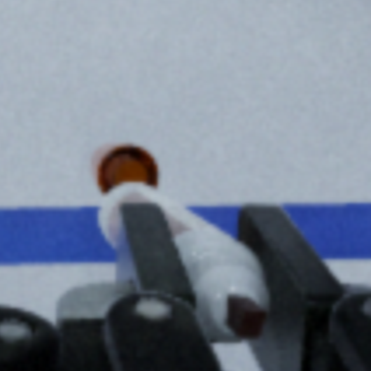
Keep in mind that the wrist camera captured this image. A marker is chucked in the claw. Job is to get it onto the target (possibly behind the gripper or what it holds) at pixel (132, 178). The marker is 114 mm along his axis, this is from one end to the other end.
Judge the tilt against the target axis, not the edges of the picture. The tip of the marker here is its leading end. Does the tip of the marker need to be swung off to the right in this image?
No.

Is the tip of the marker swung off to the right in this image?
Yes.

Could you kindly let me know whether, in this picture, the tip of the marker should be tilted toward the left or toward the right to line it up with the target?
The tip should be tilted toward the left.

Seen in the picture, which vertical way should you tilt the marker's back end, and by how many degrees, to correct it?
Down, 3°

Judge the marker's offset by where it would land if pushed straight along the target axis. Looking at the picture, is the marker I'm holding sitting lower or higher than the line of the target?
lower

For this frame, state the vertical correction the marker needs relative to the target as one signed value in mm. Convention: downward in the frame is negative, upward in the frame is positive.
+5.5 mm

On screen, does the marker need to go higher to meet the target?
Yes

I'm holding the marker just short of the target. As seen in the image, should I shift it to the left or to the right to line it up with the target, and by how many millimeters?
To the right, 6.0 mm

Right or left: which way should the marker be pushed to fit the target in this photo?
It should be pushed to the right.

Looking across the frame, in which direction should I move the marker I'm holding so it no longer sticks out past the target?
To the right.
